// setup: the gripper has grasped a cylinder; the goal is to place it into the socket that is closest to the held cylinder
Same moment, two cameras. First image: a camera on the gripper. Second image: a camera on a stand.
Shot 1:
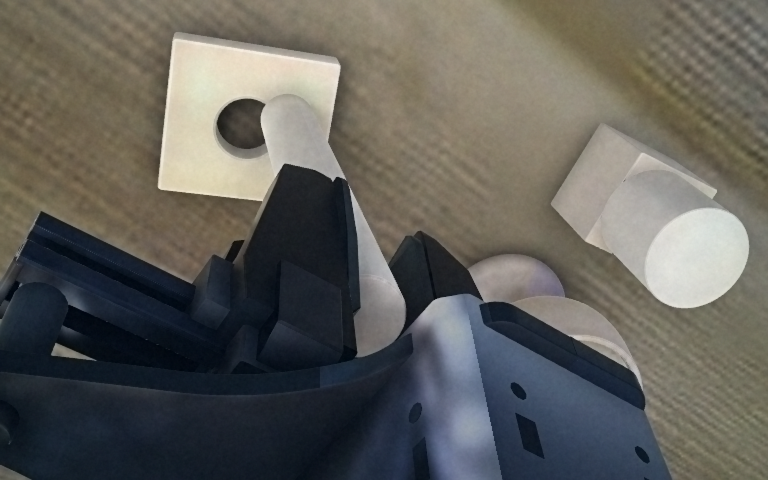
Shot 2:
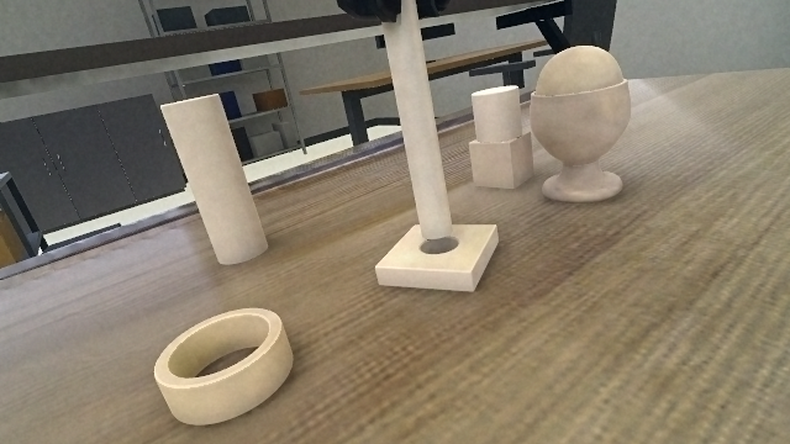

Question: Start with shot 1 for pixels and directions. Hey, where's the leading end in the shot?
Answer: [287, 119]

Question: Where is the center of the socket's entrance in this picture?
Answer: [247, 129]

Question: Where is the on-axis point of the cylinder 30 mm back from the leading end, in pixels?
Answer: [297, 152]

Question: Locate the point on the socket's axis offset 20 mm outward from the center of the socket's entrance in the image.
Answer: [249, 151]

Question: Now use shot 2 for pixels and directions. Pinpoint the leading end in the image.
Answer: [437, 232]

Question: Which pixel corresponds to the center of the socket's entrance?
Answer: [439, 244]

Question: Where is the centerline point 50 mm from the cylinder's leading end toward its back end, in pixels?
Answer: [418, 127]

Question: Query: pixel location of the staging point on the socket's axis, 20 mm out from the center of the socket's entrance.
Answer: [432, 203]

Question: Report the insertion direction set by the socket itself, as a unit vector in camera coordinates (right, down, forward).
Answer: [0.19, 0.92, 0.35]

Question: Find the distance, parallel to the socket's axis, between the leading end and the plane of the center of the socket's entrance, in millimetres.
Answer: 1.0 mm

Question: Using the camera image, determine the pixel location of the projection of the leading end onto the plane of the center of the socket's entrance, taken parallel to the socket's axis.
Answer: [437, 234]

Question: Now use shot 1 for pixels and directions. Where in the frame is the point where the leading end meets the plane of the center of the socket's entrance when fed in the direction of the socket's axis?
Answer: [287, 118]

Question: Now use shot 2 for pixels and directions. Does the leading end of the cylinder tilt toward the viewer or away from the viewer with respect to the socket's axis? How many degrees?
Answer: toward, 1°

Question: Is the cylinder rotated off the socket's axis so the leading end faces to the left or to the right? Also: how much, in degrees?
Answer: 0°

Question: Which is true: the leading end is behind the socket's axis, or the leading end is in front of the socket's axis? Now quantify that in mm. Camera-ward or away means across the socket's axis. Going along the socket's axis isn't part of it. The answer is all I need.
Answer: behind, 11.4 mm

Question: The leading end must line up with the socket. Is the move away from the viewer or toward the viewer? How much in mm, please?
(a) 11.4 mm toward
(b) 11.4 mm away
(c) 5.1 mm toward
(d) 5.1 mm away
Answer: a
